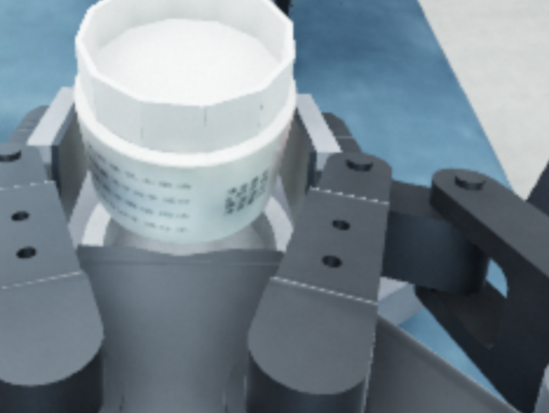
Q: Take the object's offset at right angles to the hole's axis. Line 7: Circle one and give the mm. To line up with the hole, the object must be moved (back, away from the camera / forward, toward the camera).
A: Back, away from the camera, 4.3 mm
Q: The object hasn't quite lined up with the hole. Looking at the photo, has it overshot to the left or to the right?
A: It has overshot to the left.
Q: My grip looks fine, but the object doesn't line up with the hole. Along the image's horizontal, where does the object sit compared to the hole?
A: To the left of it.
